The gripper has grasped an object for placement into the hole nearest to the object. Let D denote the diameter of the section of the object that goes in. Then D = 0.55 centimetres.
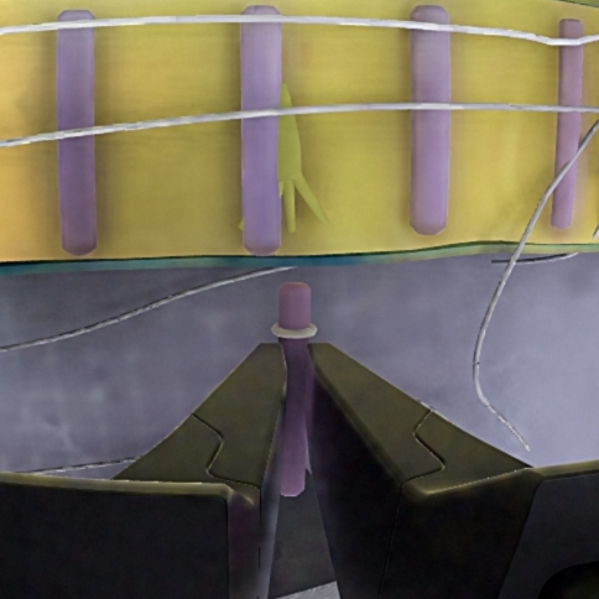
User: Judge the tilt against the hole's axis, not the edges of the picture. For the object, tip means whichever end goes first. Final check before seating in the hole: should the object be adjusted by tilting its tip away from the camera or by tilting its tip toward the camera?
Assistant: It should be adjusted by tilting its tip 7.7° away from the camera.
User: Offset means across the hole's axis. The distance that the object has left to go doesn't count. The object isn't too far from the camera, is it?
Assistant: No, it isn't.
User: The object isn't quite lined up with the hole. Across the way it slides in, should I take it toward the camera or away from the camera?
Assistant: away
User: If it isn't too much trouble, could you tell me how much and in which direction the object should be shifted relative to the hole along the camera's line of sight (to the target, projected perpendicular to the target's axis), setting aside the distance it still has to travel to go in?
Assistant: 2.6 mm away from the camera
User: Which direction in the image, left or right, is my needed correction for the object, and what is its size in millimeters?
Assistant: Left, 4.4 mm
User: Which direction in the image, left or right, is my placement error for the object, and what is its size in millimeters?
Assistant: Right, 4.4 mm
